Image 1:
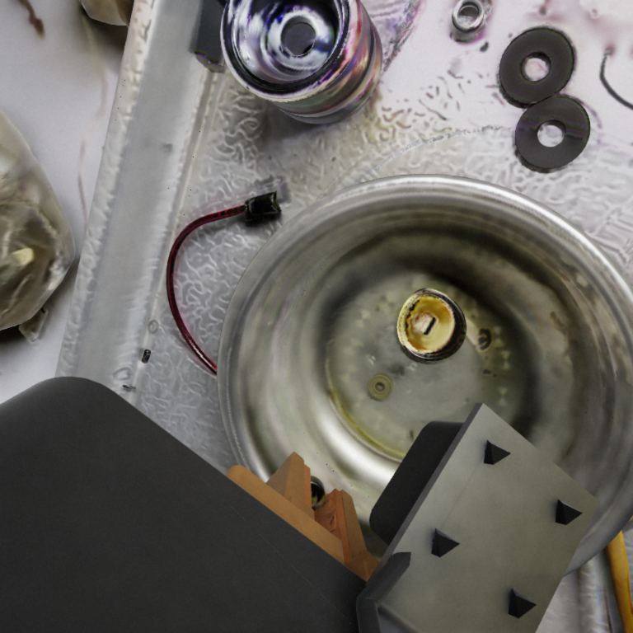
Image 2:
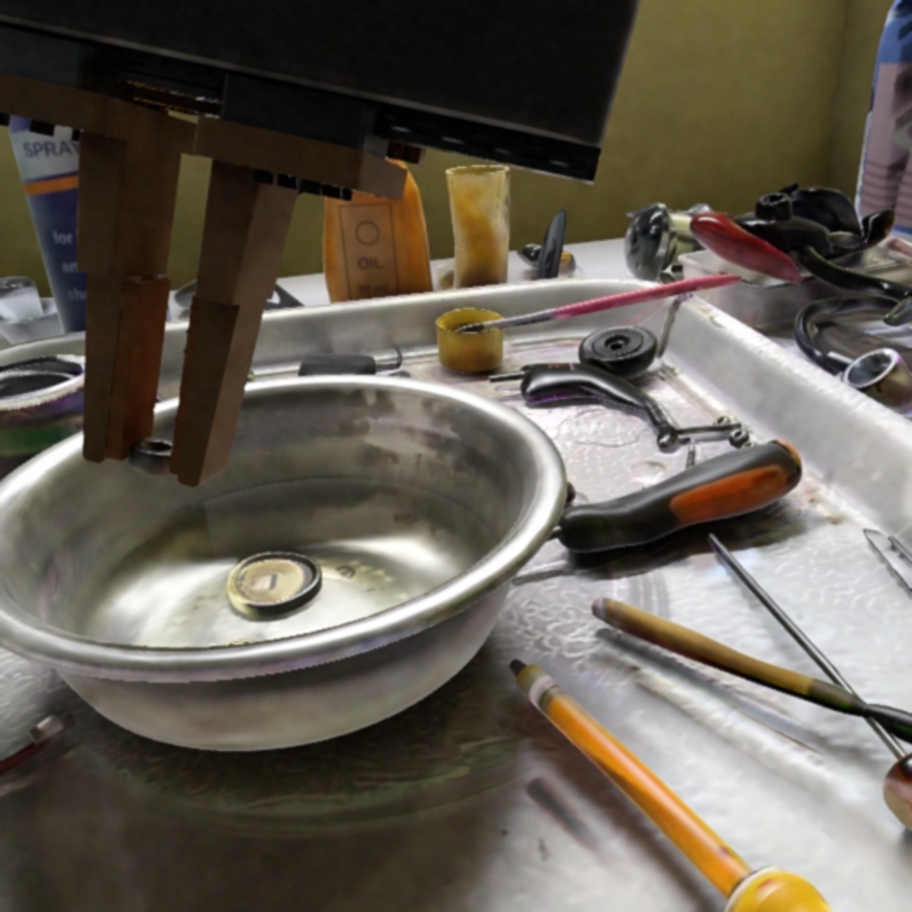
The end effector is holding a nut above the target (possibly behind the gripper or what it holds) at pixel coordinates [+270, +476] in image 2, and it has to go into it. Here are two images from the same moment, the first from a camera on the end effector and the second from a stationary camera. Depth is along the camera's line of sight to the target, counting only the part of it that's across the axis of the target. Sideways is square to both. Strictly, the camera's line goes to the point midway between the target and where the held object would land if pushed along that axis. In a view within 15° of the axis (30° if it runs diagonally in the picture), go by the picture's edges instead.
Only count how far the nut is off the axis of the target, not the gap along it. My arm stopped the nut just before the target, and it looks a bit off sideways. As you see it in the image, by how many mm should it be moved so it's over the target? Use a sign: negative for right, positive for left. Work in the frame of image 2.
-23 mm
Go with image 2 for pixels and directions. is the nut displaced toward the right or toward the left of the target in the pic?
toward the left
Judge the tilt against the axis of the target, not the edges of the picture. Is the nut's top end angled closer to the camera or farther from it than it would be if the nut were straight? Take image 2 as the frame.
It's angled farther from the camera.
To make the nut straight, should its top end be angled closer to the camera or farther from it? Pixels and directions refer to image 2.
It should be angled closer to the camera.
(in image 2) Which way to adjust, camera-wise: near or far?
Far.
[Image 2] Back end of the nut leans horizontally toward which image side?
Right
